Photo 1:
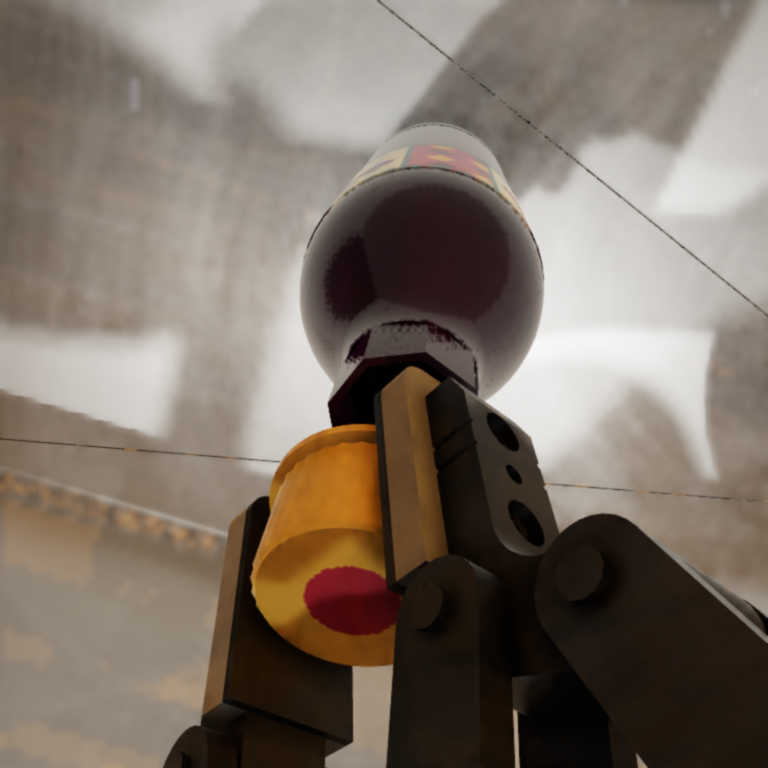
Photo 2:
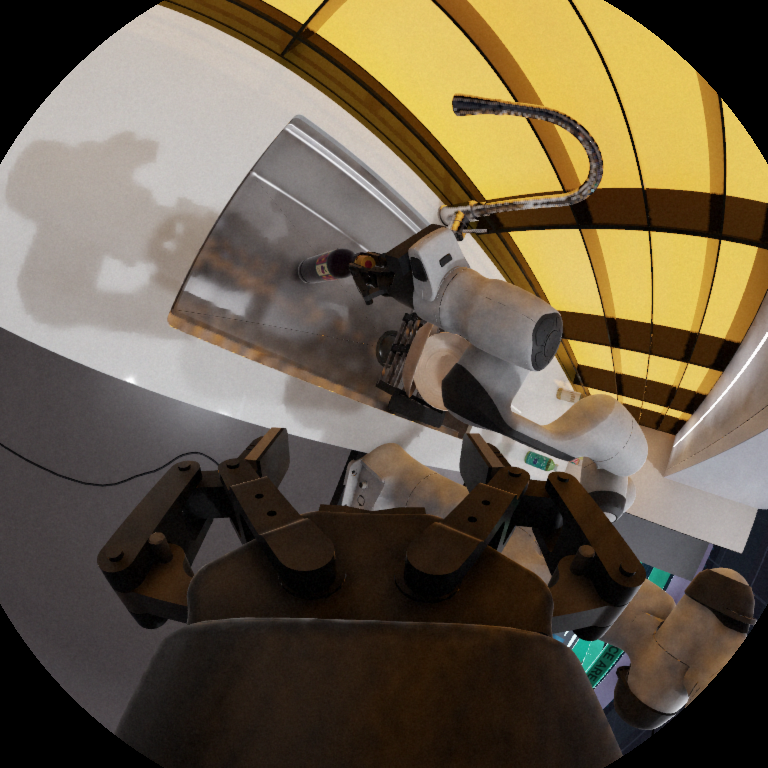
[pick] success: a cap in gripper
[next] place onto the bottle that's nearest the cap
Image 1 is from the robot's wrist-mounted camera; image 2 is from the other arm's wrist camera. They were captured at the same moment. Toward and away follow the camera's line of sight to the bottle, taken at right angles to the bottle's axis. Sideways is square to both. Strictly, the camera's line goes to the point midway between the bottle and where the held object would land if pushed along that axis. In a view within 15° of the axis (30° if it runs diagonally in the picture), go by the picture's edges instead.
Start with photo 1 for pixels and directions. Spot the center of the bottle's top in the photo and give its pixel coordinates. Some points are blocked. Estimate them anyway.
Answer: (404, 424)
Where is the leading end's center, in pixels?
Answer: (371, 506)
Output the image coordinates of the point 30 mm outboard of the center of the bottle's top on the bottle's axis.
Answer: (392, 528)
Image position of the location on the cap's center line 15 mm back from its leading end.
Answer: (357, 575)
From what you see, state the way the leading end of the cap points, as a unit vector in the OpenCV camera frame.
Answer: [0.11, -0.53, 0.84]
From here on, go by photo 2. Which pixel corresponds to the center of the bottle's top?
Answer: (363, 259)
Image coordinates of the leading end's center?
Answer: (362, 264)
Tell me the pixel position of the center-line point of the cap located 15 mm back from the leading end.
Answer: (366, 264)
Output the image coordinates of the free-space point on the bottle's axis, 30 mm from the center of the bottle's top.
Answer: (373, 257)
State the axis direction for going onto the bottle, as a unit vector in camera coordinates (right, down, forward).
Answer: [-0.63, -0.21, 0.75]
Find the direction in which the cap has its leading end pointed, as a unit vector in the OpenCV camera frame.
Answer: [-0.57, -0.36, 0.74]
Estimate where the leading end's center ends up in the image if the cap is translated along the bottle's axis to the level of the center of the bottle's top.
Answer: (359, 264)
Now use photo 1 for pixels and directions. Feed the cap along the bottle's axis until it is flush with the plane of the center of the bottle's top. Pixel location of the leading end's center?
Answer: (375, 483)
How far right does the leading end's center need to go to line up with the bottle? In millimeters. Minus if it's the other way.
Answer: 3
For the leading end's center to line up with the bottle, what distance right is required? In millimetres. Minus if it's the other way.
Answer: 3
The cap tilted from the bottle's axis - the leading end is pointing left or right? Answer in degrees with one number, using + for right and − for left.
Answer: 1
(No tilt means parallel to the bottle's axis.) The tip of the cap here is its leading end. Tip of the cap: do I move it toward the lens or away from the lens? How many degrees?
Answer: Away from the lens, 9°
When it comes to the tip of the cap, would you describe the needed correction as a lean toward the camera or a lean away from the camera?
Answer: Away
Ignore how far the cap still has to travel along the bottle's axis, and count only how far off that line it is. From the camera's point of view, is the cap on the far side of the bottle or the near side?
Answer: The far side
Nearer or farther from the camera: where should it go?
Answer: nearer
